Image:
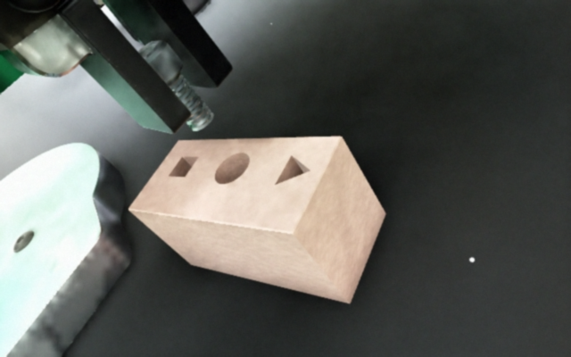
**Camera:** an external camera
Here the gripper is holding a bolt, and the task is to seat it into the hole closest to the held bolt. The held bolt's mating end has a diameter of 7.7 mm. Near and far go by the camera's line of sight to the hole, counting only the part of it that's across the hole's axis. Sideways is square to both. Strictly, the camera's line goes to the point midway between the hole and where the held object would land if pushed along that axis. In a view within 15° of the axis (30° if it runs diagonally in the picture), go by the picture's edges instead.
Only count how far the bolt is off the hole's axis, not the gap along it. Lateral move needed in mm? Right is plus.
-2.1 mm
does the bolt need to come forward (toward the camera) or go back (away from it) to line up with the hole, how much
back, 2.2 mm
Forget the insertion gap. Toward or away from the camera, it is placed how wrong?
Too much toward the camera
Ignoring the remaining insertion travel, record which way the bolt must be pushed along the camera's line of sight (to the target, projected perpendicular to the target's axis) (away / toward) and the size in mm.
Away, 2.2 mm
